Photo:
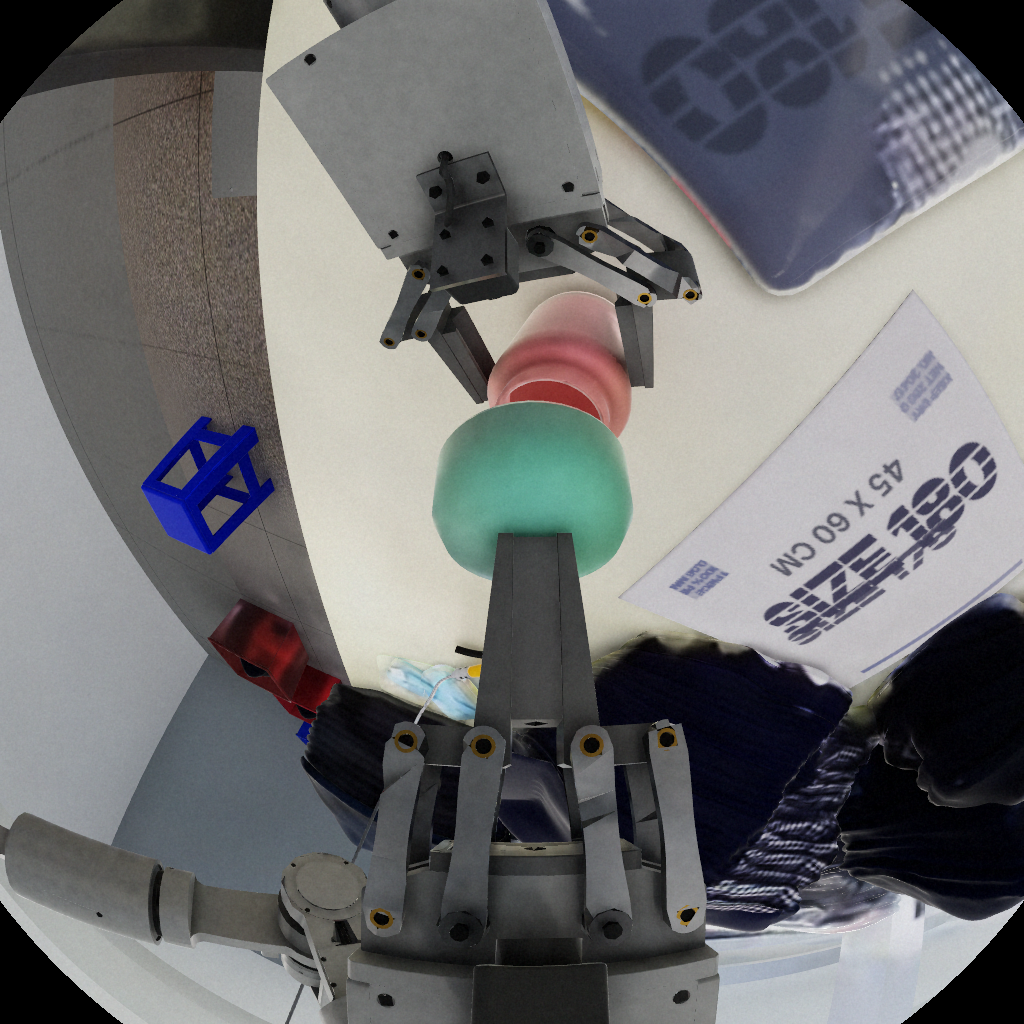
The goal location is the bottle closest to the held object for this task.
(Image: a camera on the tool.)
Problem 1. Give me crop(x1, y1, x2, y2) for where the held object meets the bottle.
crop(350, 340, 670, 660)
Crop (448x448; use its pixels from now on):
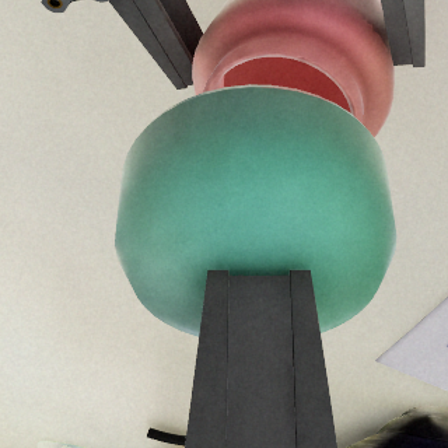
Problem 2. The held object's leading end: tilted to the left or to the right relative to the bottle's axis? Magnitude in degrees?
14 deg left
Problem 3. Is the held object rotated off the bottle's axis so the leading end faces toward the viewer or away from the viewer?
toward
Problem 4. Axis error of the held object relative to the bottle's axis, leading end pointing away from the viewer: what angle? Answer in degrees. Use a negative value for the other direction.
-4
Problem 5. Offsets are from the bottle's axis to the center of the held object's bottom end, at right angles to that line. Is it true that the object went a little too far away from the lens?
No
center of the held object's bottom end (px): [254, 182]
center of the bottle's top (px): [279, 120]
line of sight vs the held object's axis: 46 deg
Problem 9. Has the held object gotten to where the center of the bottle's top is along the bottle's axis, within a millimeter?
no
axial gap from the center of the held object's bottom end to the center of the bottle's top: 47 mm
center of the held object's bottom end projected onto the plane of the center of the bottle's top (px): [283, 99]
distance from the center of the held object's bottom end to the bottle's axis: 9 mm
